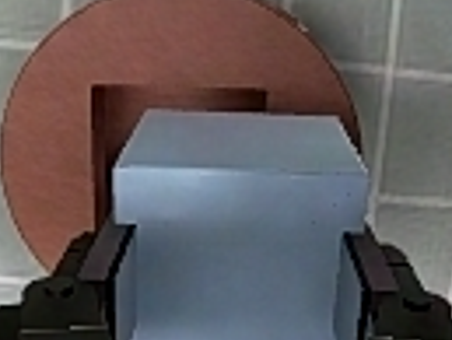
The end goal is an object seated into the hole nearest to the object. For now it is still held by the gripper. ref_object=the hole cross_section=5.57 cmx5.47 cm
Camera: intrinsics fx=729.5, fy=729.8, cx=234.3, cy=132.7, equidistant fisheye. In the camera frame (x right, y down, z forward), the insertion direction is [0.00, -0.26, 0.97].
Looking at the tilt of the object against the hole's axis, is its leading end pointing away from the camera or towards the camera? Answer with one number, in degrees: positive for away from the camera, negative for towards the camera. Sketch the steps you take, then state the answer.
If it were straight, the object would be seen about 20° from end-on
It's seen about 20° from end-on
Its tail end leans 20 - 20 = 0°
Answer: 0
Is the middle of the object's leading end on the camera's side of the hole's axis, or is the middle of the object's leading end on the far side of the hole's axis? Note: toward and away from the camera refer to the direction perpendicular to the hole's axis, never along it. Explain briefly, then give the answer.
Leading end at (238, 201), hole at (177, 170)
Gap along the axis ≈ 34.7 mm
Pushed straight in, it lands at (238, 164)
Its miss has a component of 13.8 px towards the camera
Scale that way ≈ 2.97 px/mm
Offset = 13.8 / 2.97 = 4.6 mm
Answer: camera's side
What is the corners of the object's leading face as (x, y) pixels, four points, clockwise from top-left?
(145, 108), (338, 116), (323, 287), (145, 280)
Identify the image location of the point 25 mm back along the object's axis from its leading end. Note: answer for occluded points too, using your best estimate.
(237, 236)
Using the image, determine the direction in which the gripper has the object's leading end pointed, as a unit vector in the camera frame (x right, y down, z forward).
[0.01, -0.25, 0.97]
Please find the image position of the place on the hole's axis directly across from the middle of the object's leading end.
(167, 208)
